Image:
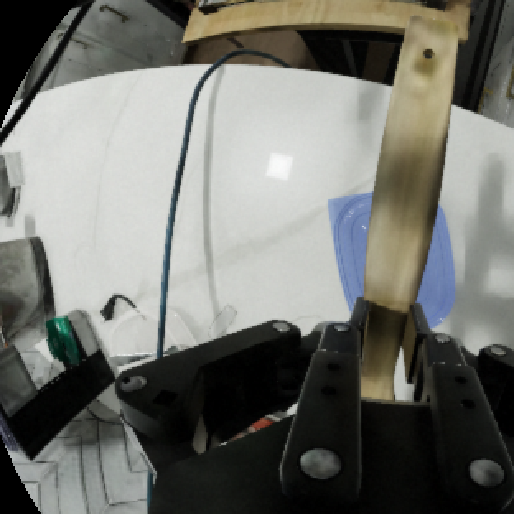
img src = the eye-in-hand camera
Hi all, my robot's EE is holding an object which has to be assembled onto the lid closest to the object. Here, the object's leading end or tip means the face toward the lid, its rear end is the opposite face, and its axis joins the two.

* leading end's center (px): (378, 306)
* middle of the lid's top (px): (396, 265)
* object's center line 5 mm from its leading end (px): (378, 311)
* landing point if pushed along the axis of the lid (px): (380, 249)
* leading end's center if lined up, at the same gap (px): (412, 339)
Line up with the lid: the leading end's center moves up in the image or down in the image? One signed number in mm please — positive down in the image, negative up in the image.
17.6
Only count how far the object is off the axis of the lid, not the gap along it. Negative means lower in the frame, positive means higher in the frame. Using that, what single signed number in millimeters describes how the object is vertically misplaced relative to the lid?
+17.6 mm
